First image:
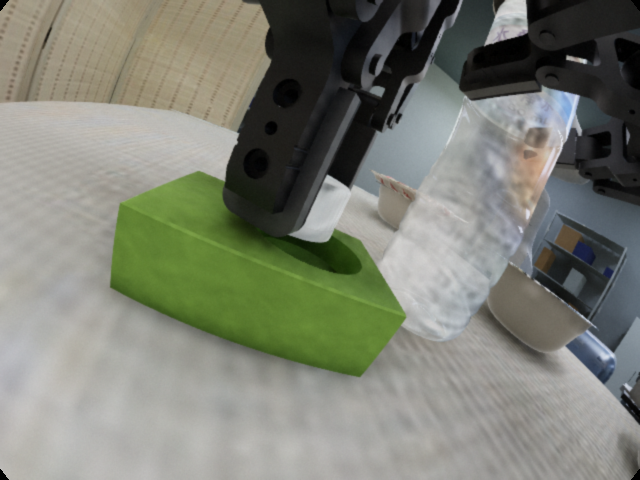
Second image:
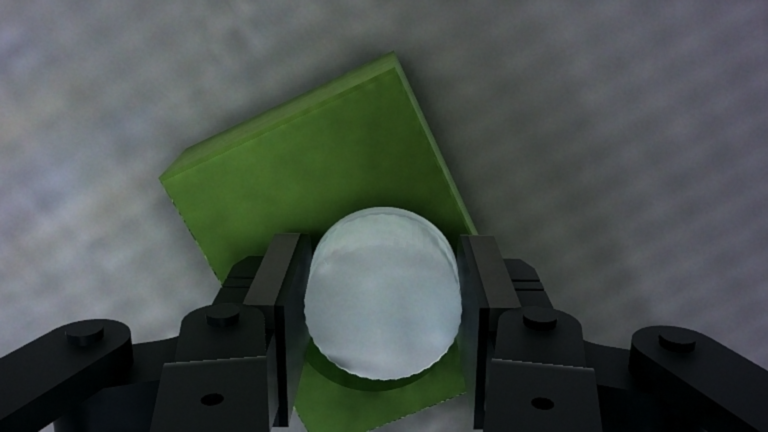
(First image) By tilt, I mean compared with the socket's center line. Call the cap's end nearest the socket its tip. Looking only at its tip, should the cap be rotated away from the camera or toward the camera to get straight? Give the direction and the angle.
Toward the camera, 1.5°

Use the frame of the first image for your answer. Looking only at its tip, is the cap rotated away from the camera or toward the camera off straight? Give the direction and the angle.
Away from the camera, 1.5°

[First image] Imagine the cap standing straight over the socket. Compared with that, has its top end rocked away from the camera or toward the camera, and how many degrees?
Toward the camera, 1.5 degrees.

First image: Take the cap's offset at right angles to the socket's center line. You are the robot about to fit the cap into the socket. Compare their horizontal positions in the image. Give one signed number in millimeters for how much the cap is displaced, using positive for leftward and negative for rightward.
+9.4 mm

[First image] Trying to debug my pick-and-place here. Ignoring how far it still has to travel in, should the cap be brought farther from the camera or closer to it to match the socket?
Closer

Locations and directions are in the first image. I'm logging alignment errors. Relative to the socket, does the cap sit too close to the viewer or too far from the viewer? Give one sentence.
It sits too far from the viewer.

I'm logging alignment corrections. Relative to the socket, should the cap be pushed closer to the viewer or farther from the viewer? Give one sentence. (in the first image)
It should be pushed closer to the viewer.
